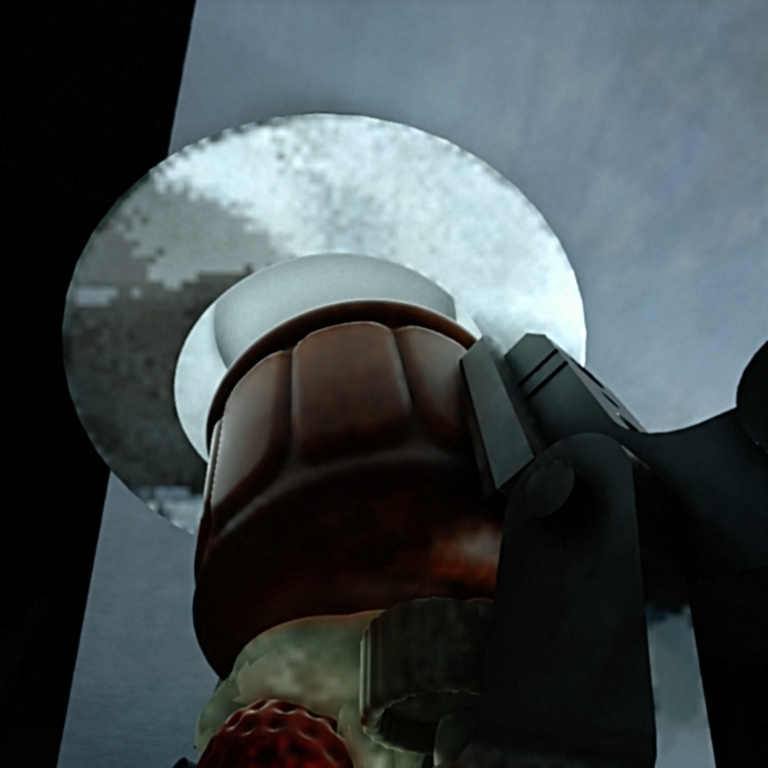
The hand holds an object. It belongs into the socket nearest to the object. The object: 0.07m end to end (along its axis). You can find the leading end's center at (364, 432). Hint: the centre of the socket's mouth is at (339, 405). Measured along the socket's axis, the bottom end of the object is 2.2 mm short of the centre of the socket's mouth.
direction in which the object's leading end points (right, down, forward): [-0.13, -0.53, 0.84]
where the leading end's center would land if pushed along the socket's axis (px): (363, 426)
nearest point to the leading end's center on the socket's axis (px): (339, 411)

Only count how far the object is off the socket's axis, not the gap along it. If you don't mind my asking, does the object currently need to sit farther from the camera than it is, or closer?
closer

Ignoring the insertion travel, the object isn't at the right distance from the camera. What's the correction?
Bring it closer to the camera.

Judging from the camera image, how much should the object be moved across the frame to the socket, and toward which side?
4.9 mm toward the left

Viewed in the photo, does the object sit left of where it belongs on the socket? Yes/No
No

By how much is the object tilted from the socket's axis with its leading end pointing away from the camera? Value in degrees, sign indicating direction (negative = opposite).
-1

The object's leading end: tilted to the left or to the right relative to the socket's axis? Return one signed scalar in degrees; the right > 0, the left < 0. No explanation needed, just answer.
-2

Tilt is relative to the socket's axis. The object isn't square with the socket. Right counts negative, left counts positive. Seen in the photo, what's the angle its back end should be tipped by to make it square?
2°
